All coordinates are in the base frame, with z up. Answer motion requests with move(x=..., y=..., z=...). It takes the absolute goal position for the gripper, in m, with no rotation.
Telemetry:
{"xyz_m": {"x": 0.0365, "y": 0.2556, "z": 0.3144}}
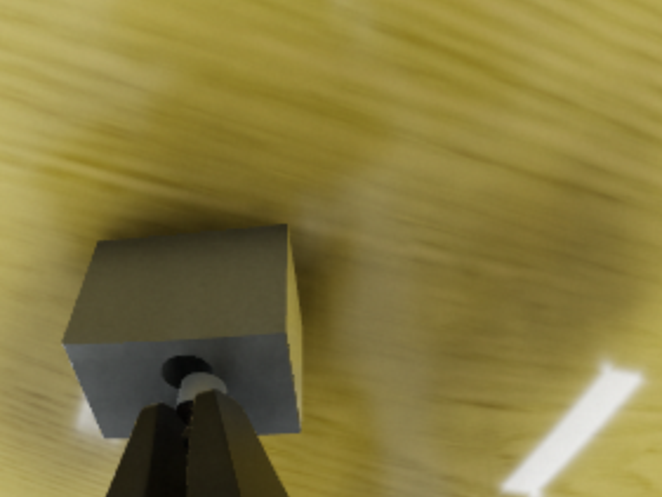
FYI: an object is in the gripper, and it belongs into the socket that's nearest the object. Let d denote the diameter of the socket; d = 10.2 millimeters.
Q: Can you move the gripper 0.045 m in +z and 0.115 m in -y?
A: move(x=0.0365, y=0.1406, z=0.3594)
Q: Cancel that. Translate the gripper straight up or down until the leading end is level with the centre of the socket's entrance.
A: move(x=0.0365, y=0.2556, z=0.3125)
